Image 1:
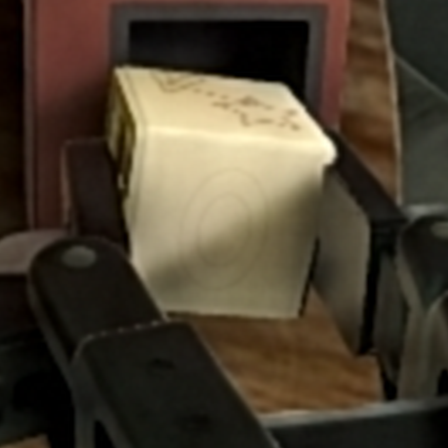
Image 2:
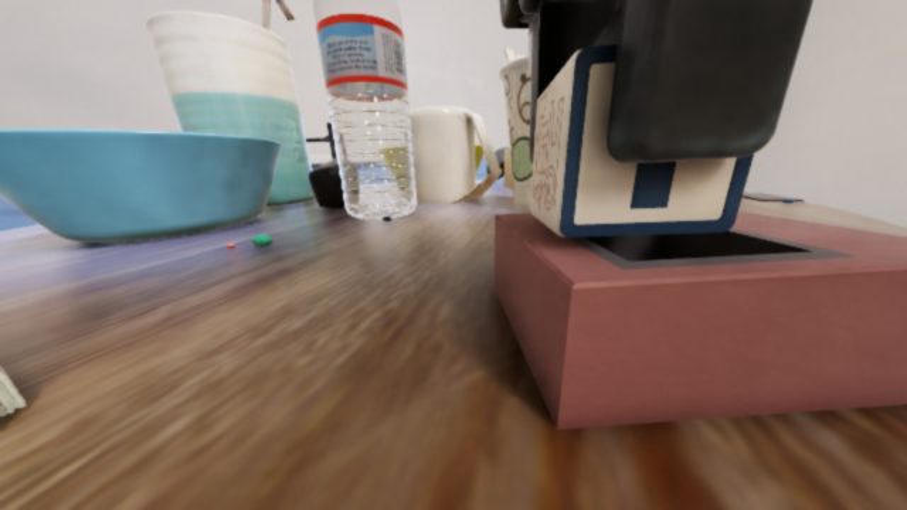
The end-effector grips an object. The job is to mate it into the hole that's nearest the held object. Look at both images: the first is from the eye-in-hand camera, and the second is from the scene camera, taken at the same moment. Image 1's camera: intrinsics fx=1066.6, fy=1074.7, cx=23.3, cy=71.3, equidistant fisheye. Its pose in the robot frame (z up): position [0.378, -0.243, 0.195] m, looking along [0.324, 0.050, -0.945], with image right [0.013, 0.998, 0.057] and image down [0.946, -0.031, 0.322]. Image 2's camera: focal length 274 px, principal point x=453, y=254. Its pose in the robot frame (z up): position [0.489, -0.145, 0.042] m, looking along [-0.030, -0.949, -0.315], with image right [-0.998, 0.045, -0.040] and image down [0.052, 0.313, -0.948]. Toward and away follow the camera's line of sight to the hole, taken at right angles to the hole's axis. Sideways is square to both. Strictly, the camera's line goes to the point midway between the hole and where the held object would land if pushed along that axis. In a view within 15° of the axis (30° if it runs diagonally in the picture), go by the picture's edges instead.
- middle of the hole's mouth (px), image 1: x=217, y=107
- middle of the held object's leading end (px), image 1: x=189, y=154
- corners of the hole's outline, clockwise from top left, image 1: x=128, y=20, x=310, y=16, x=296, y=186, x=125, y=194
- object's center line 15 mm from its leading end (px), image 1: x=204, y=191
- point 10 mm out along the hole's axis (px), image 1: x=230, y=128
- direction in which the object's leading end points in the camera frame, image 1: [-0.03, -0.33, 0.94]
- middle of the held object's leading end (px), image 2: x=606, y=221
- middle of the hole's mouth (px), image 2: x=653, y=233
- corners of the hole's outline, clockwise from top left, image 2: x=552, y=222, x=667, y=216, x=818, y=251, x=629, y=261
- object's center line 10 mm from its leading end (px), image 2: x=611, y=176
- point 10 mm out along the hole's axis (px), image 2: x=662, y=185
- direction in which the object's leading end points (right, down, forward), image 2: [0.05, 0.96, 0.28]
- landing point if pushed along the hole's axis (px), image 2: x=605, y=229
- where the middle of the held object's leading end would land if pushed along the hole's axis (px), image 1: x=187, y=149

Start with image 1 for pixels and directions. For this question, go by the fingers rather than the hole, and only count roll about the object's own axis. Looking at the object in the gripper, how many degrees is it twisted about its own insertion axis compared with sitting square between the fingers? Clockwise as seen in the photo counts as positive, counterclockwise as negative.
8°

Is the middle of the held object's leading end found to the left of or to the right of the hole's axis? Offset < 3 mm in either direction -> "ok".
left

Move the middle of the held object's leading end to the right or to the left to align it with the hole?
right

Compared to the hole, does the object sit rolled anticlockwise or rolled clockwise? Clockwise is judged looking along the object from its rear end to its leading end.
clockwise

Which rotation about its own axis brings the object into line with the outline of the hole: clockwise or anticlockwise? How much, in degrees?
6° anticlockwise

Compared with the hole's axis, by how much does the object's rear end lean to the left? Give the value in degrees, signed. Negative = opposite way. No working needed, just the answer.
2

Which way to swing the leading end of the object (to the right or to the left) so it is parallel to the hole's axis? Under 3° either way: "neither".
neither

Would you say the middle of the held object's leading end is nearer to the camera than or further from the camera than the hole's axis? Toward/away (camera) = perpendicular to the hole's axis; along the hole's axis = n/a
further

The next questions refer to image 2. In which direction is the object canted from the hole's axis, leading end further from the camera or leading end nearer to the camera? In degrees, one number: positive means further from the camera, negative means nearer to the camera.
-1
